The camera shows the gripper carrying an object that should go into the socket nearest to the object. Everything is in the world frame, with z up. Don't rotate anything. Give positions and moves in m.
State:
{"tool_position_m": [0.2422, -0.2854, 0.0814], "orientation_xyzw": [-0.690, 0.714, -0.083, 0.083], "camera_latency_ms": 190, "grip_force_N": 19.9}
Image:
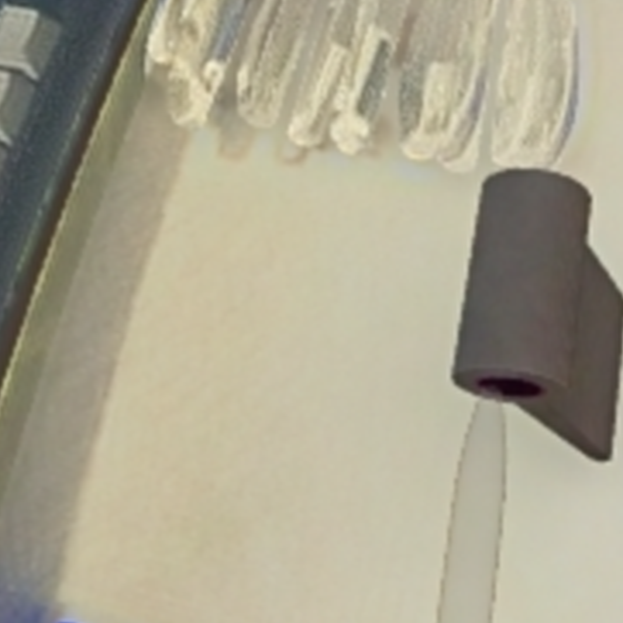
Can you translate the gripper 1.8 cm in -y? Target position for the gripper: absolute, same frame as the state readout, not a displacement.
[0.2422, -0.3034, 0.0814]
